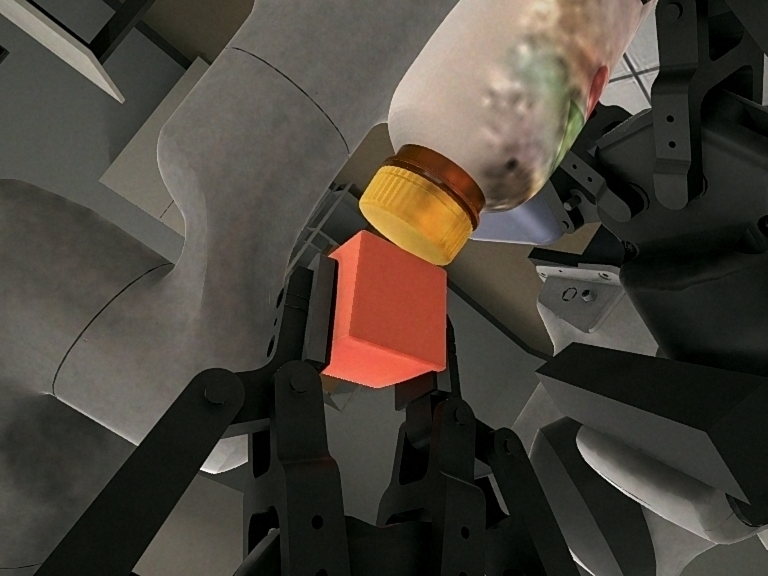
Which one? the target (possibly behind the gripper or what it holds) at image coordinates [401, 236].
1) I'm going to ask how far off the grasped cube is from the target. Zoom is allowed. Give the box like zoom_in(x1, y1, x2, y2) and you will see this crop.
zoom_in(300, 150, 550, 400)
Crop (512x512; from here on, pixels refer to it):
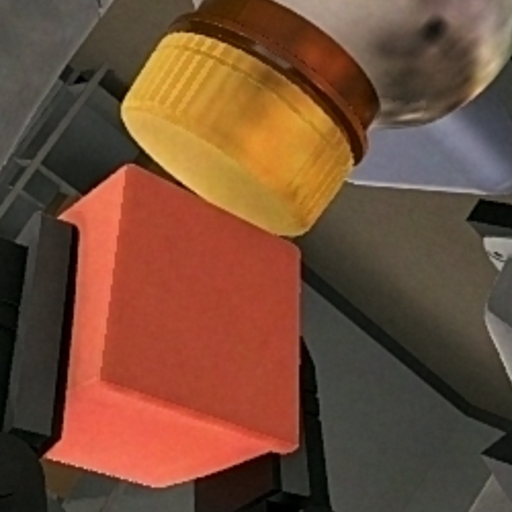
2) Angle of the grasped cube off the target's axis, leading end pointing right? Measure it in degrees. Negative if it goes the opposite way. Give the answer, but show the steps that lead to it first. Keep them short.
Leading end at (155, 246)
30 mm back along its center line: (138, 414)
If it were straight, that would be at (52, 393)
The difference has a component of 78.8 px right
At about 6.26 px/mm, that's 78.8 / 6.26 = 12.6 mm
Its rear end leans asin(12.6 / 30) = 25° that way, so its leading end points left
Answer: -25
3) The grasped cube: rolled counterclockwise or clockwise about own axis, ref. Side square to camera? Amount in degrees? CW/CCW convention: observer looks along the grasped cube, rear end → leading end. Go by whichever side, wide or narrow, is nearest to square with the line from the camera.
33 deg clockwise
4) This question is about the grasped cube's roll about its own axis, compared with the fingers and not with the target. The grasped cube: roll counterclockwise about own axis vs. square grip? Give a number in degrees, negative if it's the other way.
-8
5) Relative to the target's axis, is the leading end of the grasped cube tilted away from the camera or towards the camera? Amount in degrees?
27 deg away
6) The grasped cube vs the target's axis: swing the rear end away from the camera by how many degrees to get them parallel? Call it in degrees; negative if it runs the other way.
27
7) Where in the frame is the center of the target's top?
(207, 176)
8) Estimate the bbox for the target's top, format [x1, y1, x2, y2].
[118, 107, 301, 240]
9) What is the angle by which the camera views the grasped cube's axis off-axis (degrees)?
59
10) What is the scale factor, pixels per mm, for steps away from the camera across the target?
1.3
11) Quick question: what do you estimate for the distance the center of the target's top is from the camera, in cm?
14.7 cm
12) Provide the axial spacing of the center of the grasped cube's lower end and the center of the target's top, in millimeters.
15.1
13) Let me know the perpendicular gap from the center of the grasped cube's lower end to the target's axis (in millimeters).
0.7
